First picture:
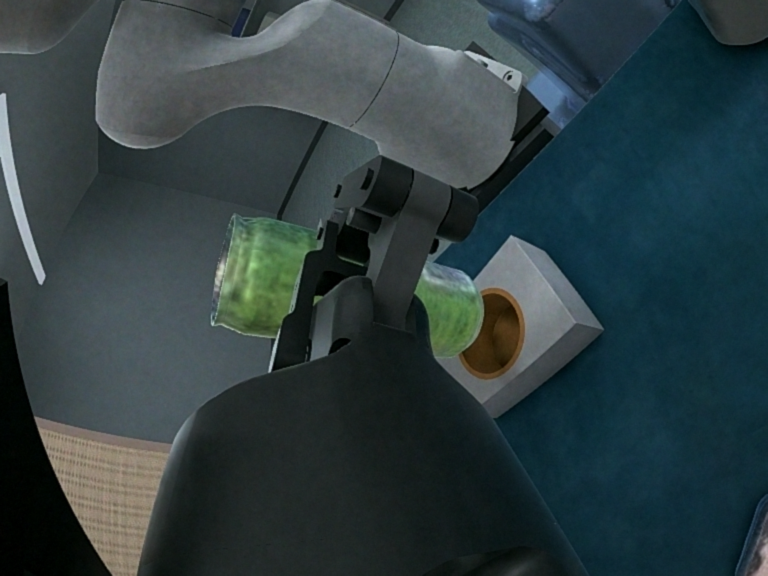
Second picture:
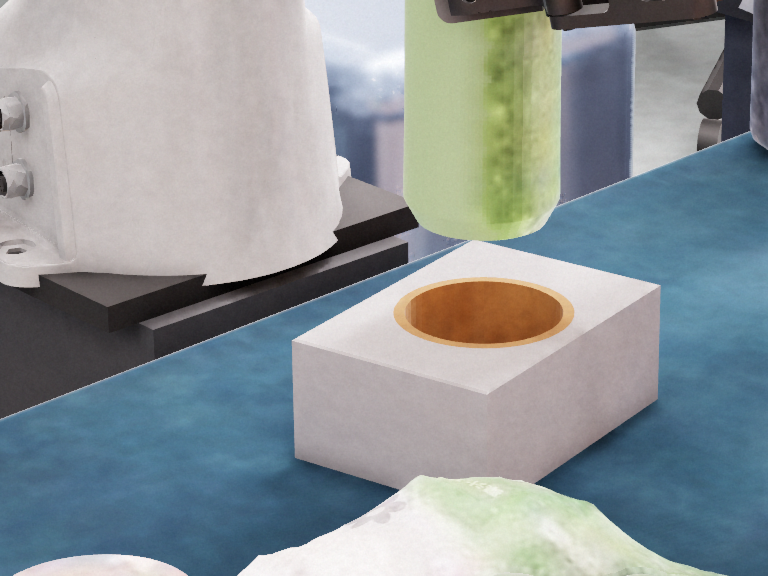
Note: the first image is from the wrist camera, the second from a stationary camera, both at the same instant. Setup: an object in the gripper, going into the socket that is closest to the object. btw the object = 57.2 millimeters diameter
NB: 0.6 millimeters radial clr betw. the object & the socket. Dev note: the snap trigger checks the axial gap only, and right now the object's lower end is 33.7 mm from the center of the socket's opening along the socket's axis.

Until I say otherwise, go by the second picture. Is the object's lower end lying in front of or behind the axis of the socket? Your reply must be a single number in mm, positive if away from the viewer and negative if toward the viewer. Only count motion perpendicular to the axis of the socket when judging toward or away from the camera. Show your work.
The second picture: leading end at [481, 217], socket at [484, 311]
The first picture: leading end at [457, 315], socket at [487, 333]
Let g be the gap along the axis, d the offset away from the second picture's camera, and s the offset to the right in the second picture
s ≈ -1.0 mm
In the second picture it looks 34.4 mm out along the axis: 0.92 g + 0.39 d = 34.4
In the first picture it looks -8.6 mm across the axis (down is positive): -0.98 d + 0.19 s = -8.6
Solving: g = 33.8 mm, d = 8.6 mm
Answer: 8.6

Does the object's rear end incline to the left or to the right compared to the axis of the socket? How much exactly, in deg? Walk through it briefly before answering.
Leading end at [481, 217]
50 mm back along its center line: [483, 88]
If it were straight, that would be at [481, 88]
The difference has a component of 1.8 px to the right
At about 2.78 px/mm, that's 1.8 / 2.78 = 0.6 mm
Its rear end leans asin(0.6 / 50) = 1° that way, so its leading end points to the left
Answer: right, 1°

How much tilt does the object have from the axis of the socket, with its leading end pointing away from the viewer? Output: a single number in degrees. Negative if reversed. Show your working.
Leading end at [481, 217]
50 mm back along its center line: [483, 88]
If it were straight, that would be at [481, 88]
The difference has a component of 0.1 px away from the viewer
At about 0.9 px/mm, that's 0.1 / 0.9 = 0.1 mm
Its rear end leans asin(0.1 / 50) = 0° that way
Answer: 0

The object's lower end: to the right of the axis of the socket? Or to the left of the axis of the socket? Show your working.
Leading end at [481, 217], socket at [484, 311]
Gap along the axis ≈ 33.7 mm
Pushed straight in, it lands at [481, 302]
Its miss has a component of 2.8 px to the left
Scale that way ≈ 2.71 px/mm
Offset = 2.8 / 2.71 = 1.0 mm
Answer: left
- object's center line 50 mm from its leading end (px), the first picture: [394, 303]
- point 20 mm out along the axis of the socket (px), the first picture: [468, 330]
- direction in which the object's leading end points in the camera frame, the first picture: [0.84, 0.18, 0.51]
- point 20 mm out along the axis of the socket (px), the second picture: [484, 261]
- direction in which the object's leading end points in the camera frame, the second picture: [0.00, 0.92, 0.38]
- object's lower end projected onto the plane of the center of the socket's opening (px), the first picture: [490, 321]
